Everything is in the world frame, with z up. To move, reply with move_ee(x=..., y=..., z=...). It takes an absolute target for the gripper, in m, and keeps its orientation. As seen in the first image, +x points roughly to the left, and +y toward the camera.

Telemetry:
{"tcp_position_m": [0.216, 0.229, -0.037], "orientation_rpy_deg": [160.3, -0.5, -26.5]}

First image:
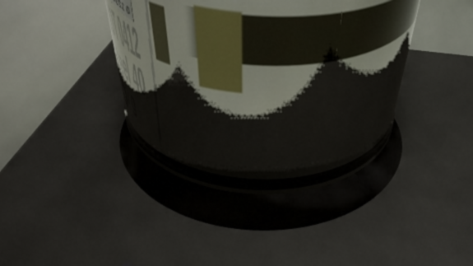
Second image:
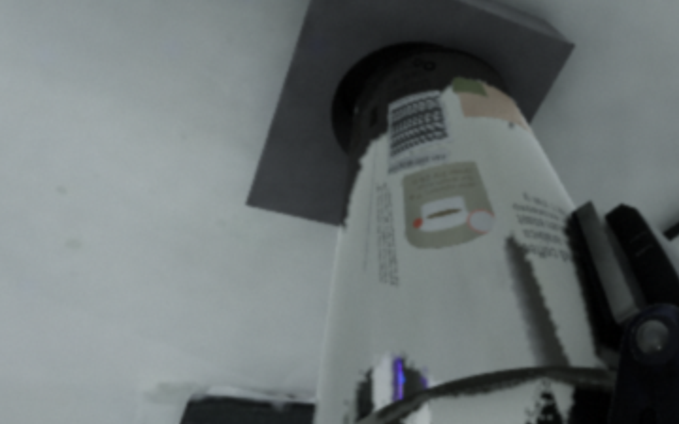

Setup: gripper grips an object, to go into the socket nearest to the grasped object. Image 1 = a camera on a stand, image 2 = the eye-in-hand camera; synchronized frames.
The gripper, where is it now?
[0.216, 0.229, -0.037]
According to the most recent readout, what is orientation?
[160.3, -0.5, -26.5]
